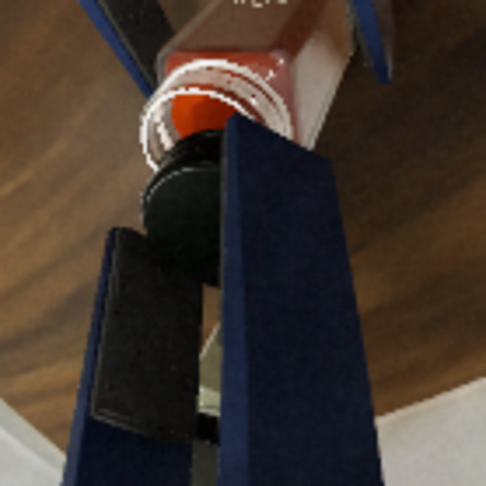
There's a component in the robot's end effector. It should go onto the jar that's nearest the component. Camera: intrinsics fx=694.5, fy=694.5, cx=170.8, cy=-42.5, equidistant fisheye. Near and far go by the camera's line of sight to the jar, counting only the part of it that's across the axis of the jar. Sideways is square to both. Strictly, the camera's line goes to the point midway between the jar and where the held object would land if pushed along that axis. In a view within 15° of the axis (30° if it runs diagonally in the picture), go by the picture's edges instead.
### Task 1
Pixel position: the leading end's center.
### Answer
[235, 199]
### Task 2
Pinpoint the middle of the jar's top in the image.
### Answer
[204, 150]
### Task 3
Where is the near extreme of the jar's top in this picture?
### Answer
[234, 98]
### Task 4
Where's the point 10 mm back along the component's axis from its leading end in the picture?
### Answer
[223, 224]
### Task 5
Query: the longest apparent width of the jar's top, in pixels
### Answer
143 px
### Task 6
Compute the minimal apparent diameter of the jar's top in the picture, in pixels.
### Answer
111 px
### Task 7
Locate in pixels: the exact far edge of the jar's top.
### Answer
[177, 195]
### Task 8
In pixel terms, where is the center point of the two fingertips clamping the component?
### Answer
[213, 204]
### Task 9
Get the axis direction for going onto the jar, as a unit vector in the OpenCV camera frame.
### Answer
[0.39, -0.28, 0.88]
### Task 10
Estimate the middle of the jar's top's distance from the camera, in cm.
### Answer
17.6 cm
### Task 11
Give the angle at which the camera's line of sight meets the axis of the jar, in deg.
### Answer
39°
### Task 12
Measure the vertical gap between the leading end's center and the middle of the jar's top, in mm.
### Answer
8.0 mm
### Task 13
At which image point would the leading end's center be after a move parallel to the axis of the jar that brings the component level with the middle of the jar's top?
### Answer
[245, 181]
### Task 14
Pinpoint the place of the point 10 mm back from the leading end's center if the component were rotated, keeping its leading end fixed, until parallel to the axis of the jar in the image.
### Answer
[221, 223]
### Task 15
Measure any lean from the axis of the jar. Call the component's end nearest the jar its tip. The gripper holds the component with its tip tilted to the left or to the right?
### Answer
The tip is tilted to the left.
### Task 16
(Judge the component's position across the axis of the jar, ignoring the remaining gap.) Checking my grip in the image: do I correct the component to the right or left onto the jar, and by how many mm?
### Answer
Left, 13.0 mm
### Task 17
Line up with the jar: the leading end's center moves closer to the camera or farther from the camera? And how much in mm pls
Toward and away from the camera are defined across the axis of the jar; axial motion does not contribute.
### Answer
closer, 1.8 mm
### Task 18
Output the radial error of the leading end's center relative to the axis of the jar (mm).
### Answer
13.1 mm
